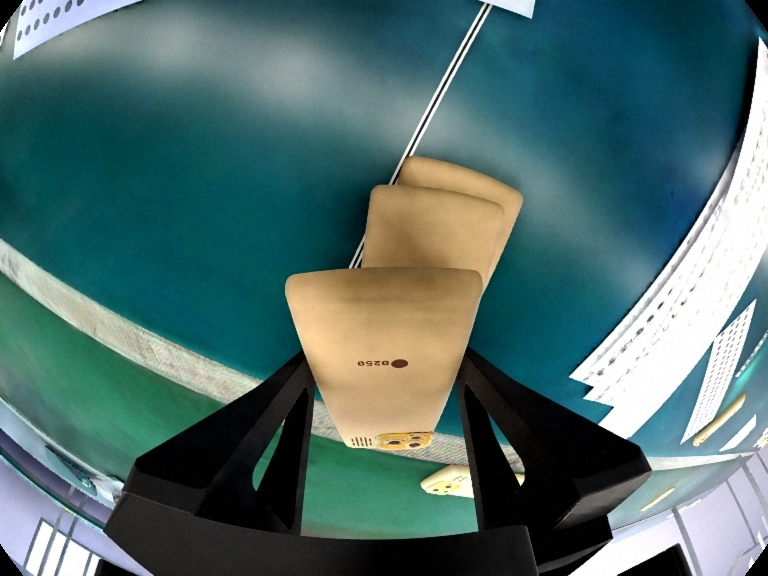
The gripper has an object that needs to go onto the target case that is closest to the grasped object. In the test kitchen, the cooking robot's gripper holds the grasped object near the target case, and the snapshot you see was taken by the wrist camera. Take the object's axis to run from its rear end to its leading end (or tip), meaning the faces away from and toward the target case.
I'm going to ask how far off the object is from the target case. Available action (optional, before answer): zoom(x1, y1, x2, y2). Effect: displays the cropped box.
zoom(270, 70, 720, 520)
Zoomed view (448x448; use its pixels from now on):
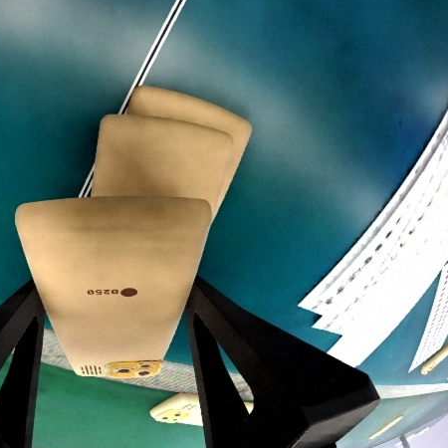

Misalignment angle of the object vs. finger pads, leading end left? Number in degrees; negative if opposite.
0

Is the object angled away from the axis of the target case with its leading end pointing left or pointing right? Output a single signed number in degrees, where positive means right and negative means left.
1

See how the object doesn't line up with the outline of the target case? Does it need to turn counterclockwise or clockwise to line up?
clockwise

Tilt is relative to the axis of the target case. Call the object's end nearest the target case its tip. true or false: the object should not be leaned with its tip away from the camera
false

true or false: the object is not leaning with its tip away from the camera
true

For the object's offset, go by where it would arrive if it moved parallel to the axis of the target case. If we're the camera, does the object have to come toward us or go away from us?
toward us

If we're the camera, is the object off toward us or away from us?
away from us
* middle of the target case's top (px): (144, 270)
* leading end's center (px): (115, 317)
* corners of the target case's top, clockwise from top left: (107, 127), (231, 144), (163, 350), (85, 347)
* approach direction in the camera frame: [-0.02, -0.52, 0.85]
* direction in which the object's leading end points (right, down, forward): [-0.02, -0.71, 0.70]

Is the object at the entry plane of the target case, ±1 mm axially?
no
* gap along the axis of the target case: 21.2 mm
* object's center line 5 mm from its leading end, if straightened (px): (115, 326)
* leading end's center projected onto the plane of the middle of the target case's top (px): (114, 283)
